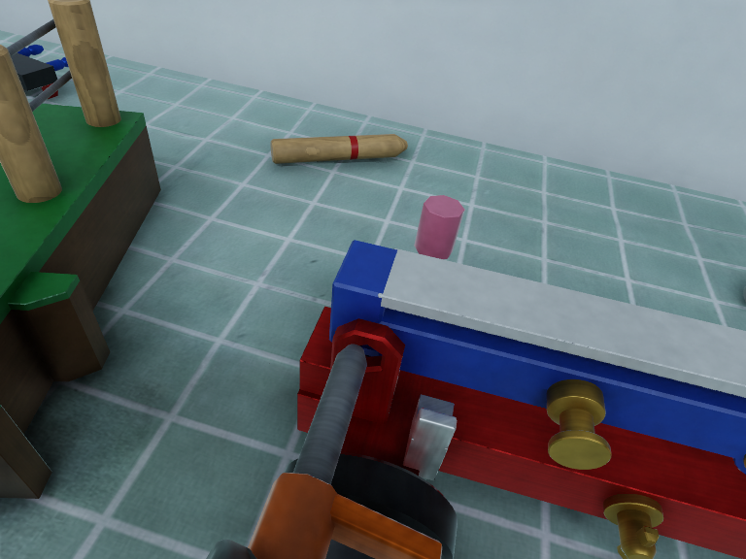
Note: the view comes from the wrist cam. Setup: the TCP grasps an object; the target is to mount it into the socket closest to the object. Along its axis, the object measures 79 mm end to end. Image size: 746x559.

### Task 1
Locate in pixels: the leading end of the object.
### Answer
(355, 349)
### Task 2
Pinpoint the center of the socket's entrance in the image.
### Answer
(365, 358)
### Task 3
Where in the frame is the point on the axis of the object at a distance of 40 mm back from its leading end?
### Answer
(303, 503)
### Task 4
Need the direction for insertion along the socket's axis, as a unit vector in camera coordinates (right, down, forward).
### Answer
[0.24, -0.64, 0.73]
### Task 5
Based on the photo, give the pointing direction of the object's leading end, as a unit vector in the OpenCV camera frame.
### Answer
[0.23, -0.64, 0.74]
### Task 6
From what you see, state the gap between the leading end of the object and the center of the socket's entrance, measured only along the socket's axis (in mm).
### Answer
2.6 mm
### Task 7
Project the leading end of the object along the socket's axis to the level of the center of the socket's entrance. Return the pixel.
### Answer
(358, 342)
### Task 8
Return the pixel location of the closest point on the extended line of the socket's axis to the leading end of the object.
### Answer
(362, 366)
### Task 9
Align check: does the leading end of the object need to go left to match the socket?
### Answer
No
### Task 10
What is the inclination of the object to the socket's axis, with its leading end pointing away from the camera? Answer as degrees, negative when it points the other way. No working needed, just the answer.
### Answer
1
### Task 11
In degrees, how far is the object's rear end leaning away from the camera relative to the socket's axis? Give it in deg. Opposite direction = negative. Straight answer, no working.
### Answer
-1
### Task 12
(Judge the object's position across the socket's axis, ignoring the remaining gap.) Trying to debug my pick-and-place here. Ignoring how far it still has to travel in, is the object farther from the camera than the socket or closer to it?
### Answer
Closer
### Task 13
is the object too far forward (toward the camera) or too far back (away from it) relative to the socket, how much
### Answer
too far forward, 5.8 mm
